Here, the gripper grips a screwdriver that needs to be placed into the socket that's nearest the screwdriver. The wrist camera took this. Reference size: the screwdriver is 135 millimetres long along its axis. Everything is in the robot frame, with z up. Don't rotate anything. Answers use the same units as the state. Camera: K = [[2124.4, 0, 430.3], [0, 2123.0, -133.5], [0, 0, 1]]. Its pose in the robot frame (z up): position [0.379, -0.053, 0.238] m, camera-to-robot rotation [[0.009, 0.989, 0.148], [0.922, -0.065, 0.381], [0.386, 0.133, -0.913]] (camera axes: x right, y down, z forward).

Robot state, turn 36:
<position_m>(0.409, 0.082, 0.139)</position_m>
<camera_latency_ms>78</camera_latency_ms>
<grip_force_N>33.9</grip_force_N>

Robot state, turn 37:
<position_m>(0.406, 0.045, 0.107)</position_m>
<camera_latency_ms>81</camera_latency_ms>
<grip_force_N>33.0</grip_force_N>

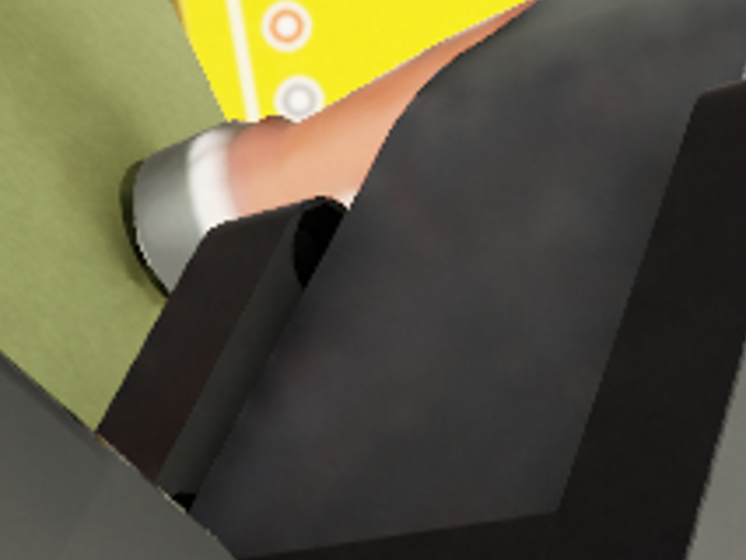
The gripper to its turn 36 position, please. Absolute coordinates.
(0.409, 0.082, 0.139)

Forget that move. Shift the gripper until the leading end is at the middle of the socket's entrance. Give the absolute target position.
(0.407, 0.047, 0.104)

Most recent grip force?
33.0 N

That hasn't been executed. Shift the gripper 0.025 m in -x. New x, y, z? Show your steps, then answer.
Now at (0.406, 0.045, 0.107)
Move by (-0.025, 0.000, 0.000)
x: 0.406 - 0.025 = 0.381
y: 0.045 + 0.000 = 0.045
z: 0.107 + 0.000 = 0.107
=> (0.381, 0.045, 0.107)
